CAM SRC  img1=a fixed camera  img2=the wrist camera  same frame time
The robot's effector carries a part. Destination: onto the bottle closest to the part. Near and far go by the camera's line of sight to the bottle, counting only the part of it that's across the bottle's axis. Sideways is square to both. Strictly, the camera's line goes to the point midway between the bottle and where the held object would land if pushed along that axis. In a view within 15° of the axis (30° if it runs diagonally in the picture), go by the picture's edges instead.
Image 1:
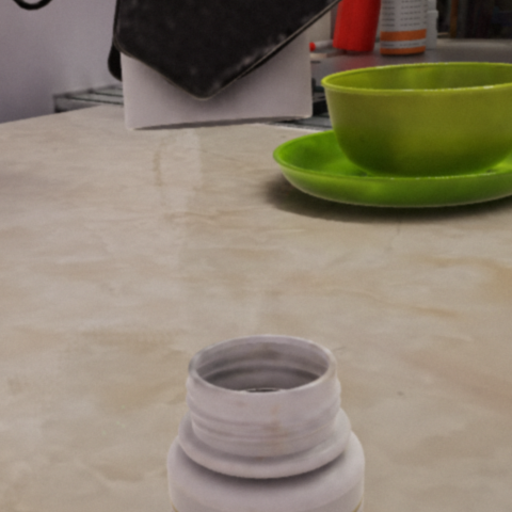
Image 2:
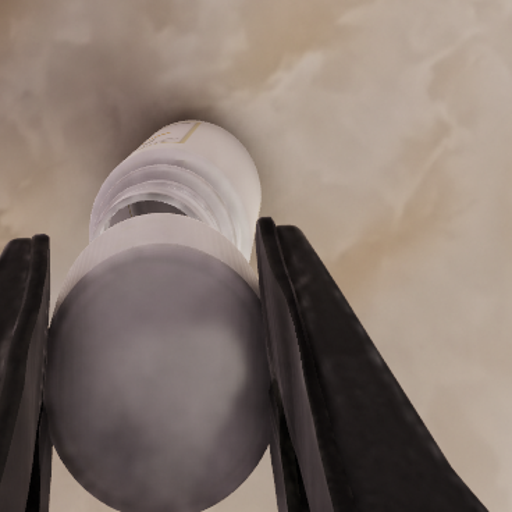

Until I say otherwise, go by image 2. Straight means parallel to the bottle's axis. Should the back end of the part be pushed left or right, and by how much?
Left, 10°
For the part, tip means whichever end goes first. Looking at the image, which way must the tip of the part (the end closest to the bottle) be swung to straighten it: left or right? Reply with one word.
right
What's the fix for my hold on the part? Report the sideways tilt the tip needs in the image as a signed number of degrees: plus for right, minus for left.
10°
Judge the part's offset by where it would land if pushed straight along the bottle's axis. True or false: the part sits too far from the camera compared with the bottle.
False
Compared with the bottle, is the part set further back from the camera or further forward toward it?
Further forward
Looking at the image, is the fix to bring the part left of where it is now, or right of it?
The fix is to bring it left.
